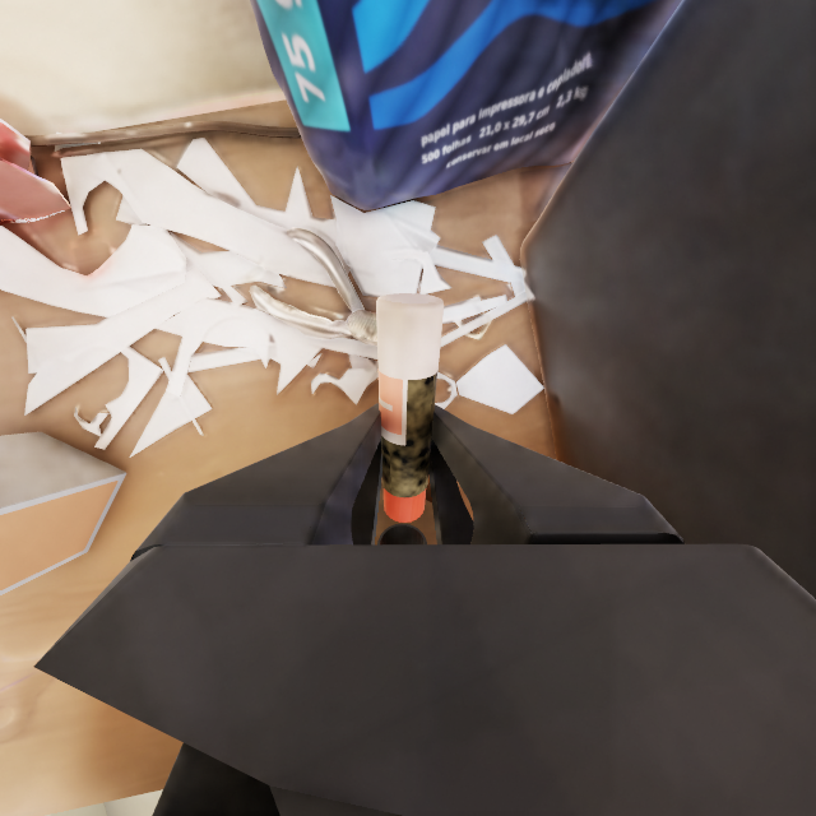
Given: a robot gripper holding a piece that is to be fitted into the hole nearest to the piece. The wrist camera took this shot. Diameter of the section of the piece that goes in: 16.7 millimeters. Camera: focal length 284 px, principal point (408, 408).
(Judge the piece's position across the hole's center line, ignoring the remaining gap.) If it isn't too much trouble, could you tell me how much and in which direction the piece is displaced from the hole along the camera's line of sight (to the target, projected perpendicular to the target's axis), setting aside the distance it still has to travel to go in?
2.3 mm away from the camera
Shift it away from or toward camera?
Toward
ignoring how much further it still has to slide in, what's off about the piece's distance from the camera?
it's too far
